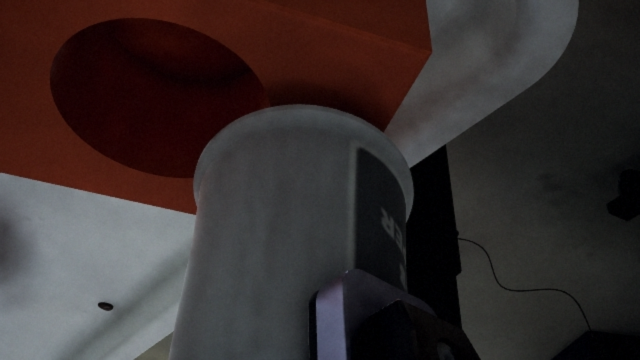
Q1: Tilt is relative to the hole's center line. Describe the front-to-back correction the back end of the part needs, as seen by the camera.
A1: Leaning away from the camera
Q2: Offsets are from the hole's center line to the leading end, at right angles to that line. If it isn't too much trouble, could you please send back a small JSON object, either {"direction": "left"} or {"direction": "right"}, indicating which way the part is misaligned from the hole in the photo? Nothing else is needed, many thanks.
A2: {"direction": "right"}
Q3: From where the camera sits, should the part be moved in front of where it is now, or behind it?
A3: in front
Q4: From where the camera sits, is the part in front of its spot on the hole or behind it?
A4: behind
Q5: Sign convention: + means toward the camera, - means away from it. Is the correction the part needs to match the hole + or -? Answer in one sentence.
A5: The correction is +.
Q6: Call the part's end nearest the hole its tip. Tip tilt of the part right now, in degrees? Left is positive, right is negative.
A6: -2°
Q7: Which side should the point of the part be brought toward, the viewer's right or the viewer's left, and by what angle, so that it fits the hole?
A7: The viewer's left, 2°
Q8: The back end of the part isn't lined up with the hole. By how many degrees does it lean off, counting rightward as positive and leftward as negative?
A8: -2°
